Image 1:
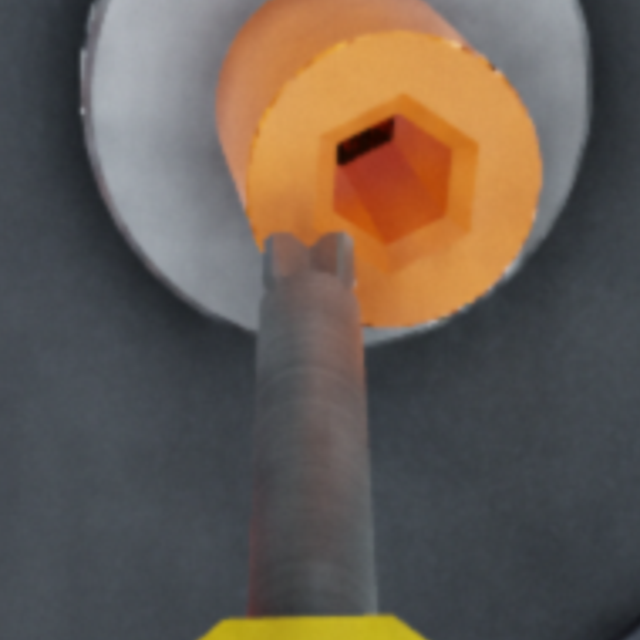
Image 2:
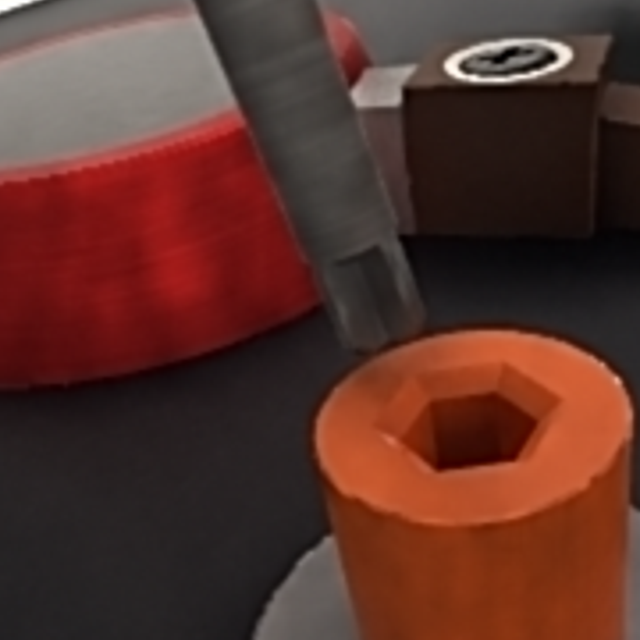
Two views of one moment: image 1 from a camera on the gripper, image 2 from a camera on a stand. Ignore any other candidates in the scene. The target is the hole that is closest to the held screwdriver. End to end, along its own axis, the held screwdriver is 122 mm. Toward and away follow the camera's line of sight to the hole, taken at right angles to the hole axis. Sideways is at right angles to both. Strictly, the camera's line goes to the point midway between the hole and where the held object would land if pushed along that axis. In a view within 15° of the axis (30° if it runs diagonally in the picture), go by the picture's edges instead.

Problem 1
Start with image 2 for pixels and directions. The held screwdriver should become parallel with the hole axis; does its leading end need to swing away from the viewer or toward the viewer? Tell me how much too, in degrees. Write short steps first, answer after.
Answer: If it were straight, the held screwdriver would be seen about 59° from end-on
It's seen about 66° from end-on
Its tail end leans 66 - 59 = 7° away from the viewer, so its leading end points toward the viewer
Final answer: 7° away
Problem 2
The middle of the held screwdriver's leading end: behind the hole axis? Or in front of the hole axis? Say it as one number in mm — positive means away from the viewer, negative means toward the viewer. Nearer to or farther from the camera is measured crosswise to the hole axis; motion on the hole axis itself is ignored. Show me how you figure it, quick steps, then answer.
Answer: Image 2: leading end at [387, 335], hole at [466, 413]
Image 1: leading end at [309, 260], hole at [396, 186]
Let g be the gap along the axis, d the offset away from image 2's camera, and s the offset to the right in image 2
s ≈ -6.2 mm
In image 2 it looks 8.1 mm out along the axis: 0.8 g + 0.6 d + 0.03 s = 8.1
In image 1 it looks 1.2 mm out along the axis: 0.31 g - 0.58 d - 0.75 s = 1.2
Solving: g = 4.2 mm, d = 8.2 mm
Final answer: 8.2
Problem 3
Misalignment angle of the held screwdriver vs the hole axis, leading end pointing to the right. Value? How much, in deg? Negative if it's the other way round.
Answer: 12
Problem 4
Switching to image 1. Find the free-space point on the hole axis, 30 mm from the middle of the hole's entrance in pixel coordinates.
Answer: [462, 287]
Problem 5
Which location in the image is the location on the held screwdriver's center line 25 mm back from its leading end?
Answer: [310, 411]
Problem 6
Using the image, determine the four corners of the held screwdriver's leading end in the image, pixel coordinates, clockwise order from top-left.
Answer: [266, 224], [350, 223], [351, 296], [269, 297]
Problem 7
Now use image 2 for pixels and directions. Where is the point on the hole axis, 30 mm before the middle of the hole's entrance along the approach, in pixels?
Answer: [430, 69]
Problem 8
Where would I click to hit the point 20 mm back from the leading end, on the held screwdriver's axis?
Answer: [307, 131]
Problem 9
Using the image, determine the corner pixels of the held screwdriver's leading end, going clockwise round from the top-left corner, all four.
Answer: [347, 334], [419, 306], [431, 336], [353, 366]
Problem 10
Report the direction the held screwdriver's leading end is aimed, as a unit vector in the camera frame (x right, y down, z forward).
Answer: [0.36, 0.80, 0.47]
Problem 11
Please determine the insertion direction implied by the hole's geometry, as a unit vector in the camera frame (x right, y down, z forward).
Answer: [0.17, 0.78, 0.60]
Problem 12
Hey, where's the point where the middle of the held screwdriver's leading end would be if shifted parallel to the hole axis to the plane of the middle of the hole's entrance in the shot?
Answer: [393, 371]
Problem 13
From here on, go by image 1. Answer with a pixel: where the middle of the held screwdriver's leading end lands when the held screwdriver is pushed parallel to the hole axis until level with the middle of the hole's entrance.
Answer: [303, 247]
